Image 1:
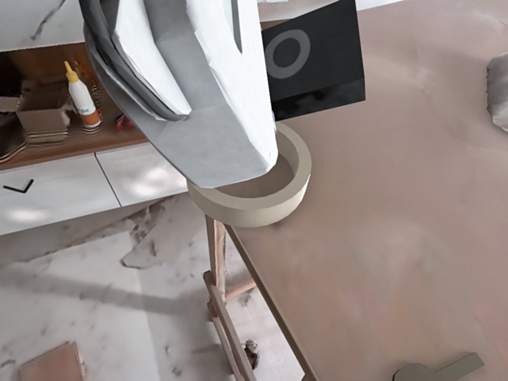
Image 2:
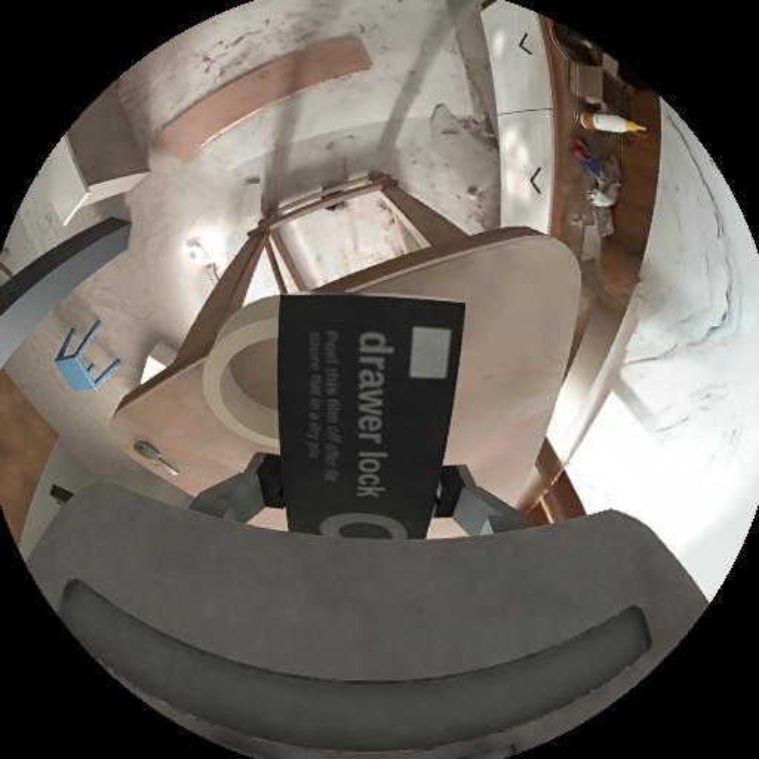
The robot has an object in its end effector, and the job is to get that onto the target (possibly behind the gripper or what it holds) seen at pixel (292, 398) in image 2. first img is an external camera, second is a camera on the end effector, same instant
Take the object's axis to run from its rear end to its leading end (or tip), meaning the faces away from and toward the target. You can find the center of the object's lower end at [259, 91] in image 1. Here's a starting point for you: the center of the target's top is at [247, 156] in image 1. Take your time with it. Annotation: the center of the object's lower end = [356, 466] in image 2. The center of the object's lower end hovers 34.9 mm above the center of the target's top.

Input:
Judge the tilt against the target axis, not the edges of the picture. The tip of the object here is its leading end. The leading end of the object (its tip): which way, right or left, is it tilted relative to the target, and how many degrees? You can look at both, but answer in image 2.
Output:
Right, 10.5°
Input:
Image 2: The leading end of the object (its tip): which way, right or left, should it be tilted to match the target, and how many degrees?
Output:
Left, 10.5°
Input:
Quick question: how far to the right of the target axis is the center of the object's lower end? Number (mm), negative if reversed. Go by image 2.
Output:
28
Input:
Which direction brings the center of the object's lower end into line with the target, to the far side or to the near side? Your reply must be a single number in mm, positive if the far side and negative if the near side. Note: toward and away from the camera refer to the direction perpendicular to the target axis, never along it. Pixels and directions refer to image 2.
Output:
-8
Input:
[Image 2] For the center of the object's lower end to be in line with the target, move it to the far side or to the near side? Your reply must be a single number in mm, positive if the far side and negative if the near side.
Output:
-8
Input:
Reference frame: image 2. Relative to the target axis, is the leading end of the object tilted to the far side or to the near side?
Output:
Far side
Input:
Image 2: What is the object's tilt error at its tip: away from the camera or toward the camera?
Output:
The tip is off by 22.9° away from the camera.
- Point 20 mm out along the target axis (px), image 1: [249, 136]
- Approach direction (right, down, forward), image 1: [-0.05, 0.60, 0.80]
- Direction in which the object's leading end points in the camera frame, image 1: [0.32, 0.40, 0.86]
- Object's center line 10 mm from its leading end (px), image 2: [355, 480]
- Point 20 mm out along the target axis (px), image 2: [290, 431]
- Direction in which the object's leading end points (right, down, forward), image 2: [-0.03, -0.35, 0.94]
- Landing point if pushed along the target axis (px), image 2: [347, 407]
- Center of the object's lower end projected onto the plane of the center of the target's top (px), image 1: [256, 129]
